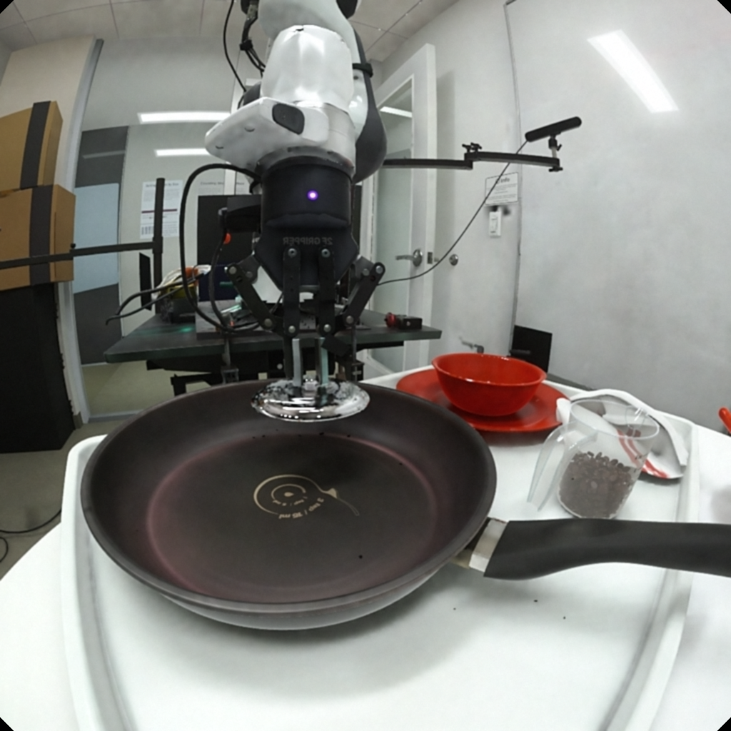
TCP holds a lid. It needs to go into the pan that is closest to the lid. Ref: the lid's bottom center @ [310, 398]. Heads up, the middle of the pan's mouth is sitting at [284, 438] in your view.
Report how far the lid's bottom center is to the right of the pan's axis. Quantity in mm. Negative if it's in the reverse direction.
+21.4

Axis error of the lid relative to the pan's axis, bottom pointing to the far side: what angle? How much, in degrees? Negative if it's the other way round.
-1

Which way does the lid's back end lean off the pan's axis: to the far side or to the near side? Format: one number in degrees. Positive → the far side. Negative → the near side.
+1

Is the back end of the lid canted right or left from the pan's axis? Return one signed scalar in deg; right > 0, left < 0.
0

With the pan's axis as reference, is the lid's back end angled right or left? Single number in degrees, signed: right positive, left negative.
0

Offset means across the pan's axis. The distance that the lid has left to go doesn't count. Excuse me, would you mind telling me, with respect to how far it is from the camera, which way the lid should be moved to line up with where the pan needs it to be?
Nearer the camera

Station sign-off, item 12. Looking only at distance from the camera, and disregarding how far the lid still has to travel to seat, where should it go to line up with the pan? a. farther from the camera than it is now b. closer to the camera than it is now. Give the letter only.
b

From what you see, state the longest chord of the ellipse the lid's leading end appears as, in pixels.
118

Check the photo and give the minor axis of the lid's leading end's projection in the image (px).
41

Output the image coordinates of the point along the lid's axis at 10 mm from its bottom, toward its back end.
[309, 387]

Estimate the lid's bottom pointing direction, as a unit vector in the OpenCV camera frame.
[-0.02, 0.97, 0.25]

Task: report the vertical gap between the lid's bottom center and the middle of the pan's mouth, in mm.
20.5

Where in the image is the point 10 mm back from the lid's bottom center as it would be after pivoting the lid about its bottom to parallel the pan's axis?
[310, 387]

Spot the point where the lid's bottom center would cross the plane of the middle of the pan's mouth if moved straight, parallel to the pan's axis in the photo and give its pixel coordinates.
[310, 421]
